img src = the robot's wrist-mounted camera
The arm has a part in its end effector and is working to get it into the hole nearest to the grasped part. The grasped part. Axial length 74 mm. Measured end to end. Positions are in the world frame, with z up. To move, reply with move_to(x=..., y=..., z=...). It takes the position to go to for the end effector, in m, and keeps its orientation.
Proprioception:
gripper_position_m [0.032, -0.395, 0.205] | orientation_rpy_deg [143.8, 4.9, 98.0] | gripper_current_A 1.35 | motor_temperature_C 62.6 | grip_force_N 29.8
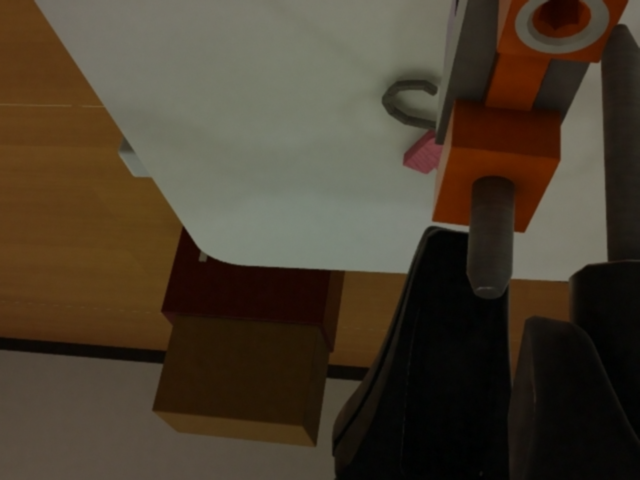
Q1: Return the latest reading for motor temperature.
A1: 62.6 C
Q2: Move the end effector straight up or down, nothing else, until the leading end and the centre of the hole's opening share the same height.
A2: move_to(x=0.032, y=-0.395, z=0.202)
